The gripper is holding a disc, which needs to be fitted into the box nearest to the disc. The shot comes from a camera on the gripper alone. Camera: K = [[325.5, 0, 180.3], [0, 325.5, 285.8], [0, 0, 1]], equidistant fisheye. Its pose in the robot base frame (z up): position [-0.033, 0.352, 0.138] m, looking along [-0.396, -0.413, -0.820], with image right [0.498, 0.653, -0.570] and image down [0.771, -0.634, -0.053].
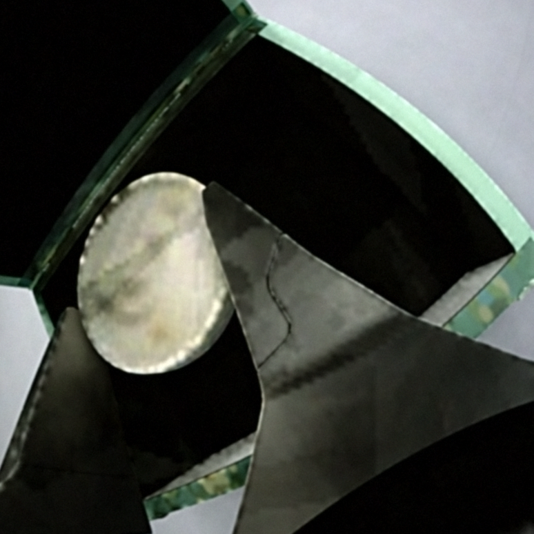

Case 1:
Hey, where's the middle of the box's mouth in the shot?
(199, 277)

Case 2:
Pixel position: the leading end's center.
(157, 273)

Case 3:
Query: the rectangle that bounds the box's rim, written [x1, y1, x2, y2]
[41, 34, 516, 501]

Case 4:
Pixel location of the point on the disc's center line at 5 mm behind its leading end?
(146, 270)

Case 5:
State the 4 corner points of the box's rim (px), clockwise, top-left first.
(257, 34), (516, 251), (140, 501), (41, 292)

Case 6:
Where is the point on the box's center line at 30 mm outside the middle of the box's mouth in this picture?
(129, 268)

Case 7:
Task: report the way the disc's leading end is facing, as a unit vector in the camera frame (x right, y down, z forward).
[0.60, 0.15, 0.78]

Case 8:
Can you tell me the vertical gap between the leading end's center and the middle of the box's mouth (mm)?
8

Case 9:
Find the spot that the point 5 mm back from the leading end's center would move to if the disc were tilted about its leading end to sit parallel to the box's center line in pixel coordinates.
(146, 272)

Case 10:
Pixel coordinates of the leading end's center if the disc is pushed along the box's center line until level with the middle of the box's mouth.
(174, 276)

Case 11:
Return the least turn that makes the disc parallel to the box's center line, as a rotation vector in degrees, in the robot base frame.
[1, 6, 0]

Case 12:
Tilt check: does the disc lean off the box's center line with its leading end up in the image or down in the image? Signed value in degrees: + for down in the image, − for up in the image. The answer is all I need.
5

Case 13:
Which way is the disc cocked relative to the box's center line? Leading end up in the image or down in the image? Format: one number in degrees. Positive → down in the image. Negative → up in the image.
5

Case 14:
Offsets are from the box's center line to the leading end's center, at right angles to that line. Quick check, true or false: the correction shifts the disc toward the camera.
True

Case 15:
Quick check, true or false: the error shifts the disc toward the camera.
False

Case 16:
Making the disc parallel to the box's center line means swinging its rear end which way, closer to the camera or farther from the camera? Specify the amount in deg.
3 degrees closer

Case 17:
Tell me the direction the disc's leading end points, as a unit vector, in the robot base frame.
[0.10, -0.02, -0.99]

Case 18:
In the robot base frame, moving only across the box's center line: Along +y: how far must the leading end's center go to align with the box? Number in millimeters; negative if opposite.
7
